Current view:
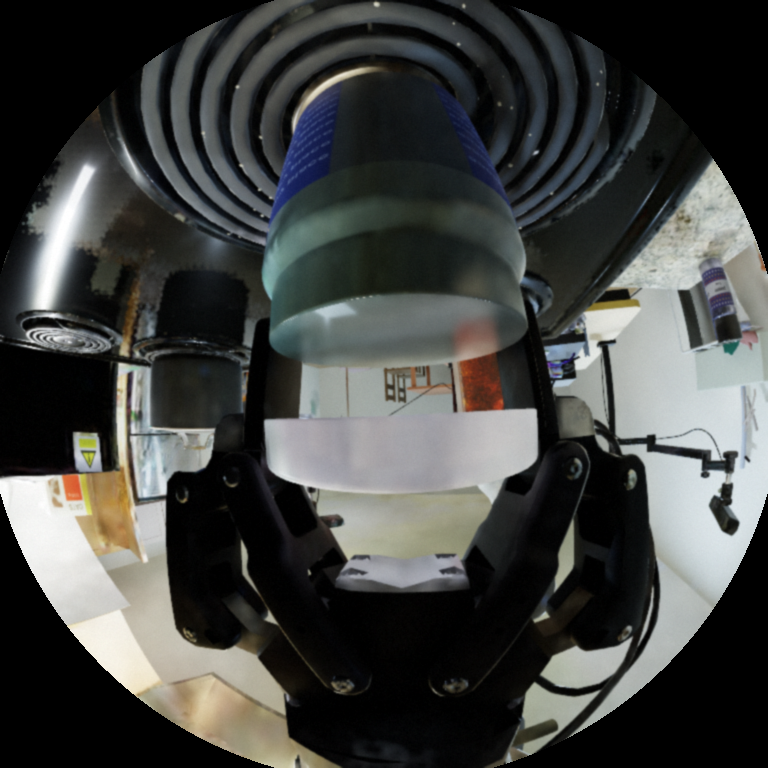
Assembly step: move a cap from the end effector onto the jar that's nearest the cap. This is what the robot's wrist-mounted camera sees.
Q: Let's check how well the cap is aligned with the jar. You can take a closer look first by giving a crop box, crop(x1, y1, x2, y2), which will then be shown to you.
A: crop(160, 170, 610, 620)
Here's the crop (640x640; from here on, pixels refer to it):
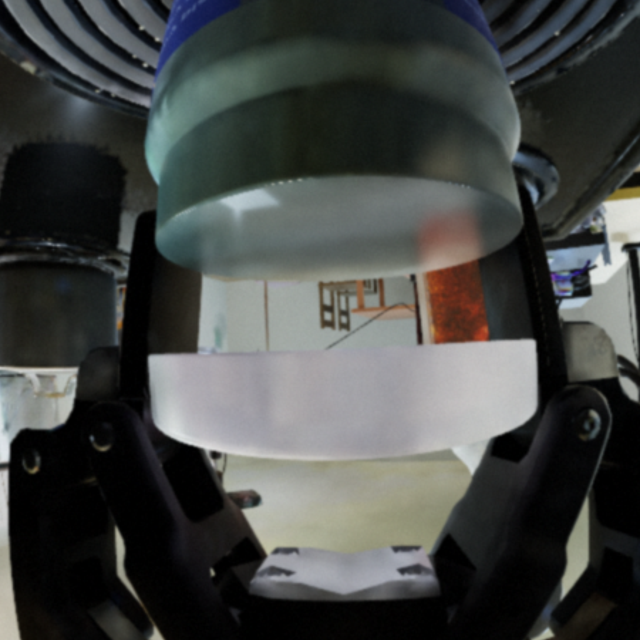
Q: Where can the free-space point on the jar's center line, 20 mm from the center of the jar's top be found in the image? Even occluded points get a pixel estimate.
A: (344, 376)
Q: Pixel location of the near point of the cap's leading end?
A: (339, 346)
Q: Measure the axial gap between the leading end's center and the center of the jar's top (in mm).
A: 16 mm
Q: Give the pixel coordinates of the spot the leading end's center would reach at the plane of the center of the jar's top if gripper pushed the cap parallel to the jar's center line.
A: (336, 262)
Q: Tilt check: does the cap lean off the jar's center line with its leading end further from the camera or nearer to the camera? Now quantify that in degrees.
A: further, 1°
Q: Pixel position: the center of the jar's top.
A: (338, 252)
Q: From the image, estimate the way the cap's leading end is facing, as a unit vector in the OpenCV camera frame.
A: [-0.02, -0.99, 0.13]
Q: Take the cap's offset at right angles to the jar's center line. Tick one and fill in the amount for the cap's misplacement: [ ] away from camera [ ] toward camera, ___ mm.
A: Away from camera, 7 mm
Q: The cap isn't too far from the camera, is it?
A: Yes, it is.
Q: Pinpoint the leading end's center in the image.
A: (340, 350)
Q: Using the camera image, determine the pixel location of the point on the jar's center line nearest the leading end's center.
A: (343, 350)
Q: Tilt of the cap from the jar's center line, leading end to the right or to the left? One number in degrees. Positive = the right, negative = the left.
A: 1
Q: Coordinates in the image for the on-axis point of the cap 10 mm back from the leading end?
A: (341, 406)
